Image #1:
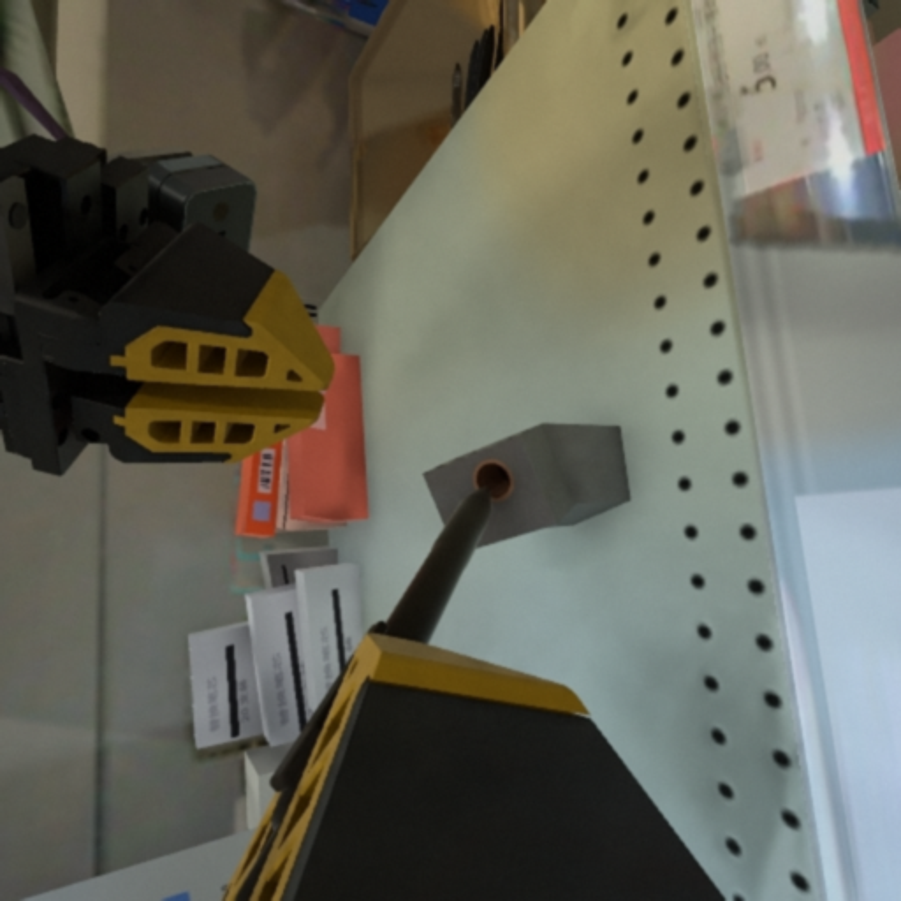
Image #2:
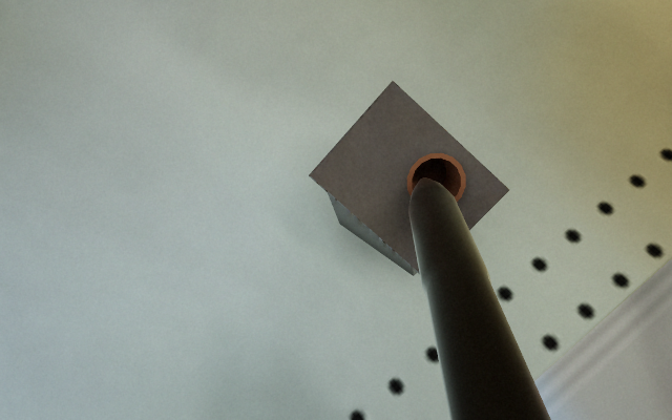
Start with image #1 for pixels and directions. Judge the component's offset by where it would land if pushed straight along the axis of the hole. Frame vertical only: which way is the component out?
Toward the bottom
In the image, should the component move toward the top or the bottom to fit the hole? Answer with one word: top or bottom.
top
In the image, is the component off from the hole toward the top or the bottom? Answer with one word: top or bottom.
bottom
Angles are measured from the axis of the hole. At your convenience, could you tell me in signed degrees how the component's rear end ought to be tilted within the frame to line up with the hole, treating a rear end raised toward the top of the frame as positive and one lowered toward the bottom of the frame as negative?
+5.5°
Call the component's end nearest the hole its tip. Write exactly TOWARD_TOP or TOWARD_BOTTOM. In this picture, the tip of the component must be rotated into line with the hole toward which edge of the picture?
TOWARD_BOTTOM
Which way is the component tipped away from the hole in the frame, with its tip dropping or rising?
rising
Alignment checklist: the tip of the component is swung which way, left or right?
left
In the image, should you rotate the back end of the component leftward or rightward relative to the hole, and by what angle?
Leftward, 10.8°
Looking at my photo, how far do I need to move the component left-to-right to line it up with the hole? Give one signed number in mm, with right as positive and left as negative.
+1.6 mm
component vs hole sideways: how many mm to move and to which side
1.6 mm, right
